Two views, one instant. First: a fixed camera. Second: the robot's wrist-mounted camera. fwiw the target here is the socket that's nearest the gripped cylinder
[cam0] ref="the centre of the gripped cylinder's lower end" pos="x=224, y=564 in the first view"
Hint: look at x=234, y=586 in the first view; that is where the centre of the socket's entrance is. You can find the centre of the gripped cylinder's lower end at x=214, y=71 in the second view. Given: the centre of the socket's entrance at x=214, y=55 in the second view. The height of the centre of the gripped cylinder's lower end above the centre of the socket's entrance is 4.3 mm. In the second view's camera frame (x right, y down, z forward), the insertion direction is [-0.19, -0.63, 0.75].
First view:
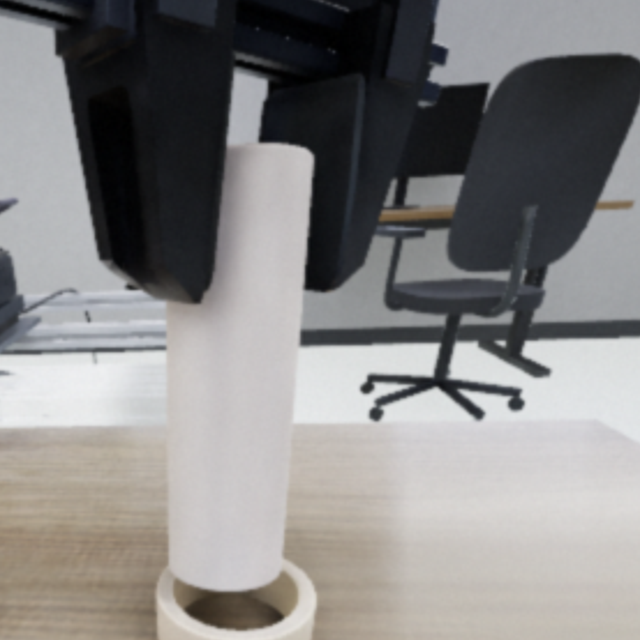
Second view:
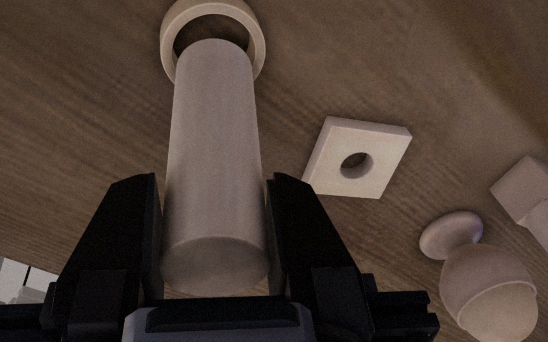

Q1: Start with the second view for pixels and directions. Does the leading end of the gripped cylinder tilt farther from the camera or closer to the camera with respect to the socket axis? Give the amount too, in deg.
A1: 5° closer

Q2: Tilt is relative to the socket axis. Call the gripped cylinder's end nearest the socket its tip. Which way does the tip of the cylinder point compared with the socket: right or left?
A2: Right

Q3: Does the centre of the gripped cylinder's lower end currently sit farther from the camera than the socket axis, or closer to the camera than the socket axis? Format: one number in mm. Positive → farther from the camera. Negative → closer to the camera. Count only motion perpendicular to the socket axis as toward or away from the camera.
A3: 4.6

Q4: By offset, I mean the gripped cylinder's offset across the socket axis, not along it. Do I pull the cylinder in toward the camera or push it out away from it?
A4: Pull it in toward the camera, 4.6 mm.

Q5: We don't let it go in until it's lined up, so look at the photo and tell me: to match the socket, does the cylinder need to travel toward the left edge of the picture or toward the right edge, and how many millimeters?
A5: Toward the right edge, 1.3 mm

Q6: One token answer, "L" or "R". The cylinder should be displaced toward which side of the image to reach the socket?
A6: R
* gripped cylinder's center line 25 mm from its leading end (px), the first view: x=227, y=473
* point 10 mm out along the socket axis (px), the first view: x=236, y=555
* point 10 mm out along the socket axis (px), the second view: x=217, y=67
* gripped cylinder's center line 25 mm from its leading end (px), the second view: x=214, y=111
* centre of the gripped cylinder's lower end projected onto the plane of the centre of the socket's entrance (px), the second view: x=213, y=66
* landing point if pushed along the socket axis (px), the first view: x=223, y=577

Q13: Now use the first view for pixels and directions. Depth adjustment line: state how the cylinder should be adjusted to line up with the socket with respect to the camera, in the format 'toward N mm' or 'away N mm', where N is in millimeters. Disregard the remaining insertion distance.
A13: toward 3.8 mm

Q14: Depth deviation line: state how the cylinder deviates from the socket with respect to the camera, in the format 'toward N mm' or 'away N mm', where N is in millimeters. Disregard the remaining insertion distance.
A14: away 3.8 mm
